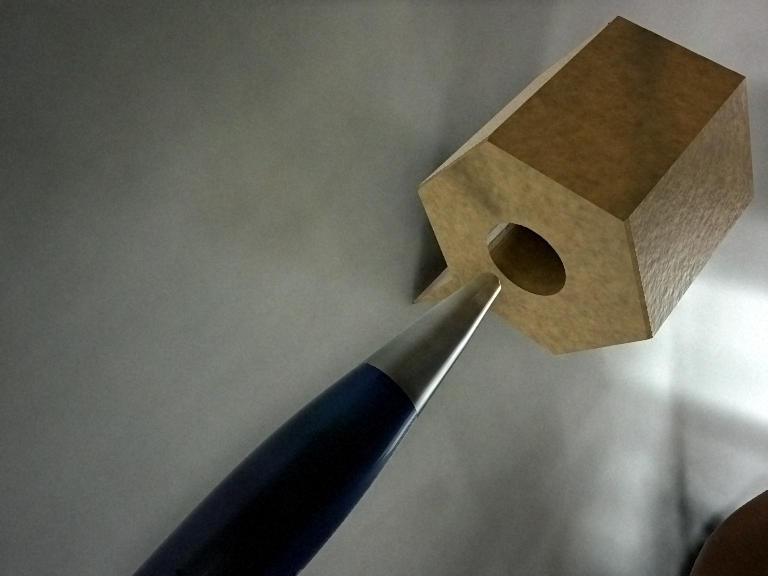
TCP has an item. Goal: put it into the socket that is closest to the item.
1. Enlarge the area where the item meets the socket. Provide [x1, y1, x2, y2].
[260, 80, 630, 450]
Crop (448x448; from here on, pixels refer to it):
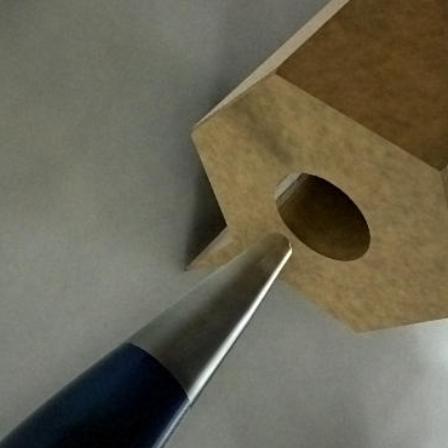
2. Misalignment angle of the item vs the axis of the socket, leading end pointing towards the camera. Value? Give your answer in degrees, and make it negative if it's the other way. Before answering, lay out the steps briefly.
If it were straight, the item would be seen about 58° from end-on
It's seen about 59° from end-on
Its rear end leans 59 - 58 = 1° away from the camera, so its leading end points towards the camera
=> 1
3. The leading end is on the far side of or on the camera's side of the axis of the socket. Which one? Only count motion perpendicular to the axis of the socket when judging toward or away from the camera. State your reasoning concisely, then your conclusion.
Leading end at x=282, y=241, socket at x=320, y=218
Gap along the axis ≈ 5.8 mm
Pushed straight in, it lands at x=316, y=205
Its miss has a component of 6.7 px towards the camera
Scale that way ≈ 5.88 px/mm
Offset = 6.7 / 5.88 = 1.1 mm
=> Camera's side
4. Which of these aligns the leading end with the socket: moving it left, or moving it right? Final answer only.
Right
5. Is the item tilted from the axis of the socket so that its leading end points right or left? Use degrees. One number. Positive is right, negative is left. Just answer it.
1
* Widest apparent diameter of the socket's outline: 112 px
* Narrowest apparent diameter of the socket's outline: 65 px
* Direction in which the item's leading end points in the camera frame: [0.67, -0.62, 0.41]
